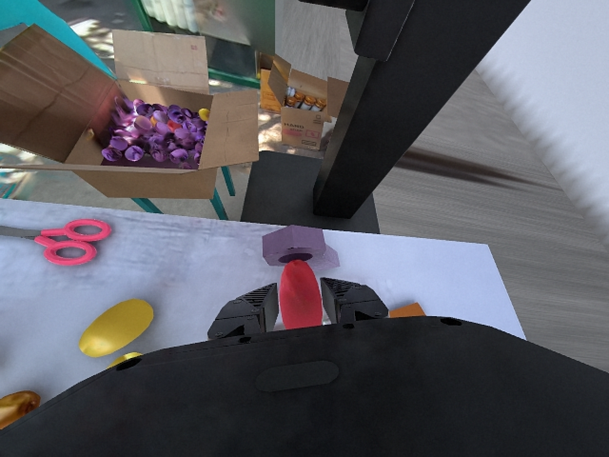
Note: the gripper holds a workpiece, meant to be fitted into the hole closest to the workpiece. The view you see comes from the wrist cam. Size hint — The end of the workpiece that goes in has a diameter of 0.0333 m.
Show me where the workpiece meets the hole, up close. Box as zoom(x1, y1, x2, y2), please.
zoom(250, 220, 360, 330)
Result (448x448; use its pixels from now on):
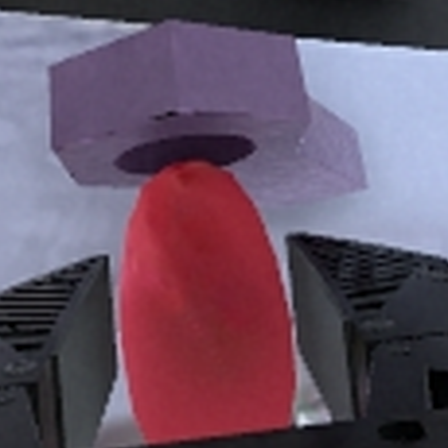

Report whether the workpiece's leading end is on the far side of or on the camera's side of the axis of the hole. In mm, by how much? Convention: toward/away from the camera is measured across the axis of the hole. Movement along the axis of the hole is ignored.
Hard to tell from this view: somewhere between 1.0 mm to the camera's side and 14.0 mm to the far side. A closer look or another angle would help.

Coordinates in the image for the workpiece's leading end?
(186, 165)

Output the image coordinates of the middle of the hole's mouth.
(185, 156)

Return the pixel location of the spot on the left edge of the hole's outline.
(113, 165)

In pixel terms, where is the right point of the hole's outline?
(256, 147)

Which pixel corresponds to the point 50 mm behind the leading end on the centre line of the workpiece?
(212, 383)

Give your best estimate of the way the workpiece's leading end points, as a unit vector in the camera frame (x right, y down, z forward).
[-0.14, -0.89, 0.42]

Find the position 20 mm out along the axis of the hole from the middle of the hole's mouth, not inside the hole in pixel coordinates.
(195, 239)

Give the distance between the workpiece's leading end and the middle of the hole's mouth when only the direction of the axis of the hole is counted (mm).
0.6 mm

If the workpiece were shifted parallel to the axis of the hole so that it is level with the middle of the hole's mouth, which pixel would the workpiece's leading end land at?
(185, 163)

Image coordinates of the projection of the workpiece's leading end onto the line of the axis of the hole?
(186, 158)
